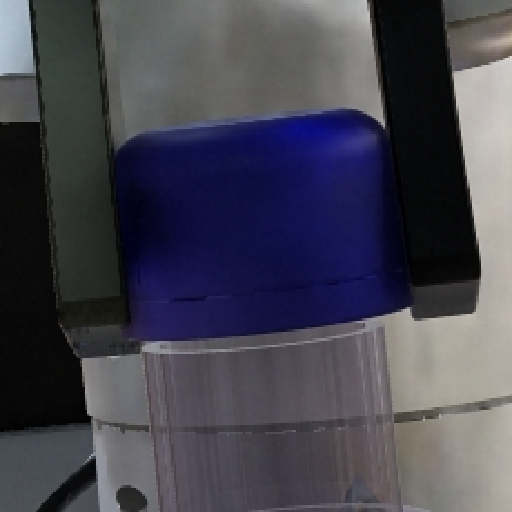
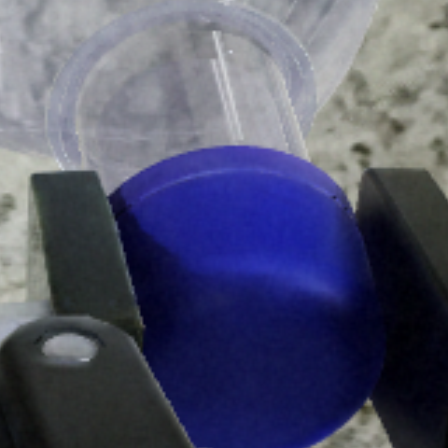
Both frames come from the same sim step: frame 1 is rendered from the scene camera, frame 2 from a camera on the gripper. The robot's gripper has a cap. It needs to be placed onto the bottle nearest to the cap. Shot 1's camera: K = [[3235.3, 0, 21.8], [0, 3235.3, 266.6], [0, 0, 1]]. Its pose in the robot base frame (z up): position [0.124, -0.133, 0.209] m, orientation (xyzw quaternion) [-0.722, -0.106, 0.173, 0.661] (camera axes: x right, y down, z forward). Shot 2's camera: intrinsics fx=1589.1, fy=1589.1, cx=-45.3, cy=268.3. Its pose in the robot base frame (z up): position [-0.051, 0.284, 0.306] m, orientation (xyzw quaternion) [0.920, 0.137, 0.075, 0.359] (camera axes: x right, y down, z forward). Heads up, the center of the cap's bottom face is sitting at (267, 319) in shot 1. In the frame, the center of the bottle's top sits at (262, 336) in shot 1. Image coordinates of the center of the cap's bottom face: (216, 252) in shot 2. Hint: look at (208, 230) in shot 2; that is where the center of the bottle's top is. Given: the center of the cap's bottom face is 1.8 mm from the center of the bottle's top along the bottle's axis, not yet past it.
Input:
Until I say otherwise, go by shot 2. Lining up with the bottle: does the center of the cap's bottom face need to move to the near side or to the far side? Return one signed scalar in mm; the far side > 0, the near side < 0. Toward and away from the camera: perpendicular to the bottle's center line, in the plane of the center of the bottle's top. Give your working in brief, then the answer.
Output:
Shot 2: leading end at (216, 252), bottle at (208, 230)
Shot 1: leading end at (267, 319), bottle at (262, 336)
Let g be the gap along the axis, d the offset away from shot 2's camera, and s the offset to the right in shot 2
s ≈ 0.3 mm
In shot 2 it looks 2.6 mm out along the axis: 0.68 g + 0.73 d = 2.6
In shot 1 it looks 1.6 mm out along the axis: 1.0 g - 0.09 d + 0.02 s = 1.6
Solving: g = 1.8 mm, d = 1.9 mm
So: -1.9
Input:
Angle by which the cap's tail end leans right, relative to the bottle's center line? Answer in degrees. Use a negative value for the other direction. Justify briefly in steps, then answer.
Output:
Leading end at (216, 252)
20 mm back along its center line: (246, 387)
If it were straight, that would be at (248, 387)
The difference has a component of 1.9 px left
At about 10.09 px/mm, that's 1.9 / 10.09 = 0.2 mm
Its tail end leans asin(0.2 / 20) = 1° that way, so its leading end points right
So: -1
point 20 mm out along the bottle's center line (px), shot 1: (242, 144)
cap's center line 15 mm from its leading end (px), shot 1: (251, 175)
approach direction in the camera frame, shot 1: [0.11, 0.99, 0.07]
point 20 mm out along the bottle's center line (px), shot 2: (239, 362)
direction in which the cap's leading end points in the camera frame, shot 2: [-0.03, -0.68, 0.73]
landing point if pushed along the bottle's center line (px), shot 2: (213, 242)
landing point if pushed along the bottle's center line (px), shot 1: (269, 336)
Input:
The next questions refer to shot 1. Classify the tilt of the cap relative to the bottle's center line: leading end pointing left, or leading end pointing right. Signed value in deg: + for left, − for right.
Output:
-1
